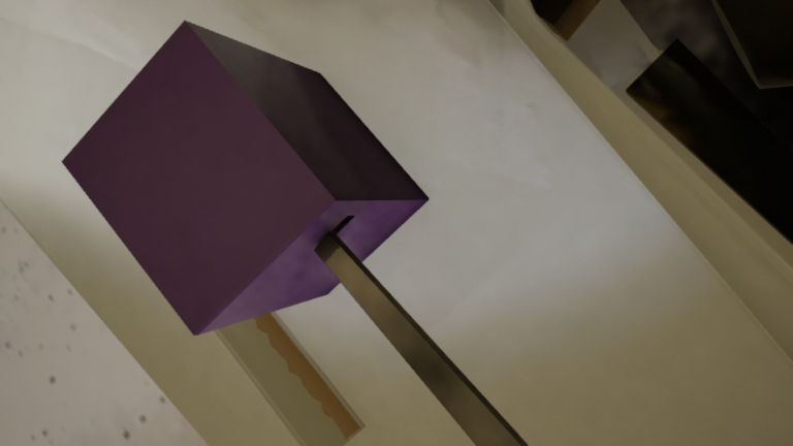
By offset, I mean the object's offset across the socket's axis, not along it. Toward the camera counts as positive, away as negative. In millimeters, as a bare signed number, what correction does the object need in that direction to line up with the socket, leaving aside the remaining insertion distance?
-3.6
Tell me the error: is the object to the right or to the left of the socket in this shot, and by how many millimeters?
To the left, 4.1 millimeters
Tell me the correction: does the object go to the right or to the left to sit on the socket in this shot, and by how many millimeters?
To the right, 4.1 millimeters
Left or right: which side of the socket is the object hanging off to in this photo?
left
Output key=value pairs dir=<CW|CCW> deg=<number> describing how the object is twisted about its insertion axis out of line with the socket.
dir=CCW deg=7
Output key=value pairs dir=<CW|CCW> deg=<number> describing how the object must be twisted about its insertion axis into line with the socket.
dir=CW deg=7
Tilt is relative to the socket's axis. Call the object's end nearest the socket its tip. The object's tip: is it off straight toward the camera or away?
Away, by 11°.
